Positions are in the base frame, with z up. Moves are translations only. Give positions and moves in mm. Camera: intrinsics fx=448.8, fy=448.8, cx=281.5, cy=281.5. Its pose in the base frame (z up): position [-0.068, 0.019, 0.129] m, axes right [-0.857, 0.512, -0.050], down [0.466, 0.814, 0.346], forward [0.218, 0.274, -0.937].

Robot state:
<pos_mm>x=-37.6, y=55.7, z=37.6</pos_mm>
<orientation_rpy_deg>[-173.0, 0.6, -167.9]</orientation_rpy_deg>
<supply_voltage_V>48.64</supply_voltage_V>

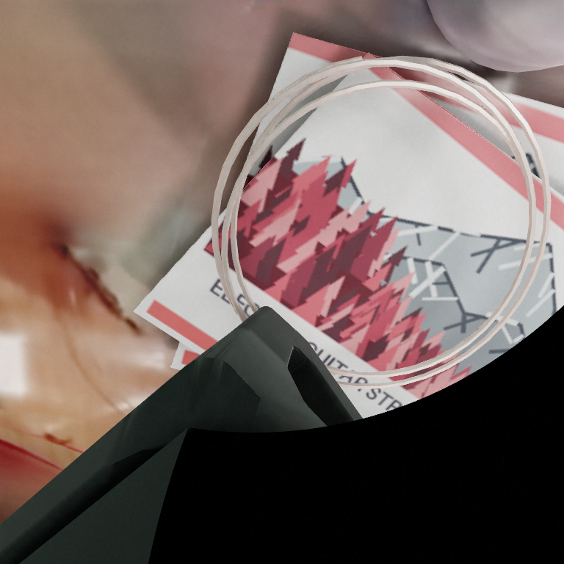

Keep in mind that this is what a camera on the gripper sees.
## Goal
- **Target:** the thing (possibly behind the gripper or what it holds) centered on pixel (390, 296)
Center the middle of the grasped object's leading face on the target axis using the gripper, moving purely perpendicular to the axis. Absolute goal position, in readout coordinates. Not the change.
x=-33.3, y=81.0, z=37.6
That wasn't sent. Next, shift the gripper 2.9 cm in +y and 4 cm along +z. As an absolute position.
x=-37.6, y=84.7, z=77.6
